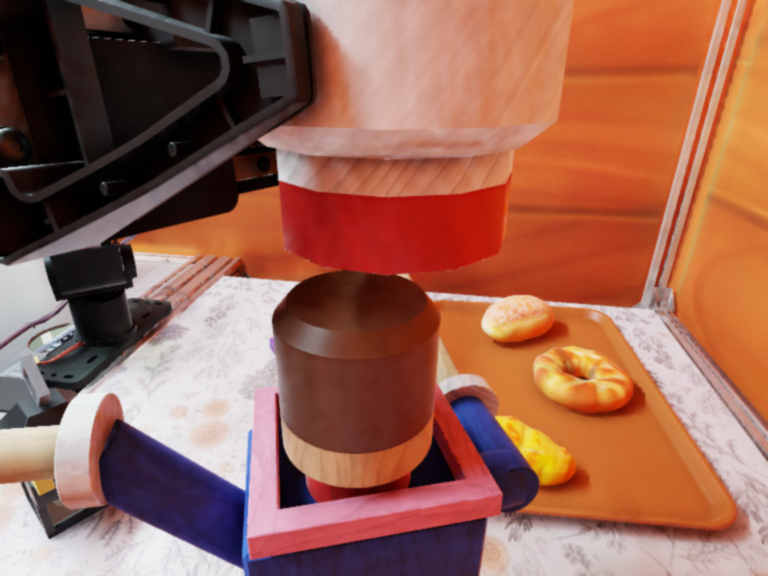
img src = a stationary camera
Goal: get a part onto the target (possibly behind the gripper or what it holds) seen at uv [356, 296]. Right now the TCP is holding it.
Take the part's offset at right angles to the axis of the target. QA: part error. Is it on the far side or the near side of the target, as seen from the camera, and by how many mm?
Far side, 2.4 mm
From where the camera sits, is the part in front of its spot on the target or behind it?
behind
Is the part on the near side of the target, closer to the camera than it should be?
No
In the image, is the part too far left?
No
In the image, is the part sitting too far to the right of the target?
Yes
